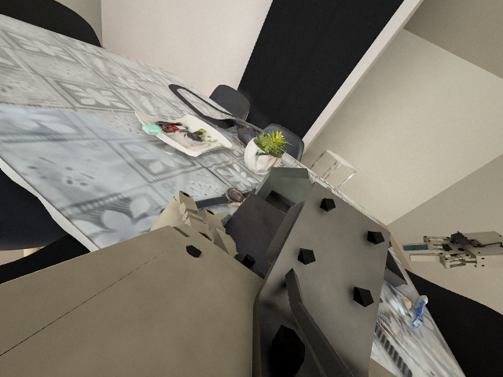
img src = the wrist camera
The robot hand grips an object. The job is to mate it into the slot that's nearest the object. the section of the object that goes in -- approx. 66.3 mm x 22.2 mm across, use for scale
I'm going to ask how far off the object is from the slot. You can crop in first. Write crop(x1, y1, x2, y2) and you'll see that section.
crop(180, 140, 360, 320)
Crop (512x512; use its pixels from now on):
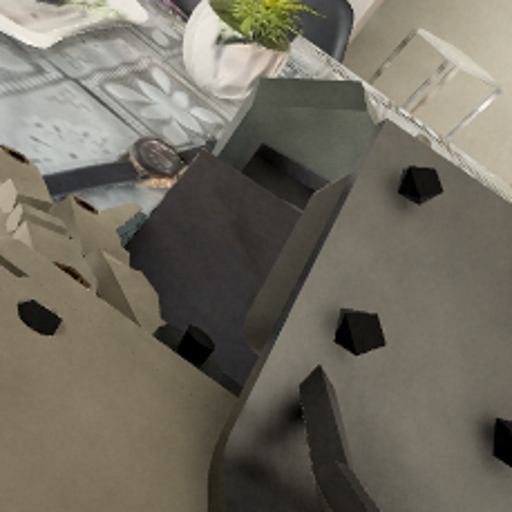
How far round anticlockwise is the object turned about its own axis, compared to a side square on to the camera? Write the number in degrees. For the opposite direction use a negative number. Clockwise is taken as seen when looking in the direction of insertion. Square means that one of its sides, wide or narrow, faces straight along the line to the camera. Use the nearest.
-12.1
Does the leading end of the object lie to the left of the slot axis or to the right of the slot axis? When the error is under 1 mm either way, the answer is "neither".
Left
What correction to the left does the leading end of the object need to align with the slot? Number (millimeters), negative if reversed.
-31.2
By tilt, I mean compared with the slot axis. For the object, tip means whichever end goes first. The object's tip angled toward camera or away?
away
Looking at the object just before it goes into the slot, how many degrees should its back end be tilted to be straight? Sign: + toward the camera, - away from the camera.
-12.2°
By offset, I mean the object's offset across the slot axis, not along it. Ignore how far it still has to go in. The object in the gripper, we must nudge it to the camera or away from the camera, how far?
Away from the camera, 8.3 mm.
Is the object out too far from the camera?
No
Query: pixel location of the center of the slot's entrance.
[301, 188]
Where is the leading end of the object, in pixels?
[243, 196]
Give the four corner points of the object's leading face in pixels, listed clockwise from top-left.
[203, 147], [306, 217], [283, 245], [183, 177]
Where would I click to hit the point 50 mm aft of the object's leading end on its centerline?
[224, 243]
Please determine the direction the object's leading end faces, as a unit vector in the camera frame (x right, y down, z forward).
[0.26, -0.28, 0.92]
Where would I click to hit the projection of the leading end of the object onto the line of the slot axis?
[300, 218]
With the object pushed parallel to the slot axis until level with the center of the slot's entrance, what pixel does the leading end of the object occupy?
[250, 169]
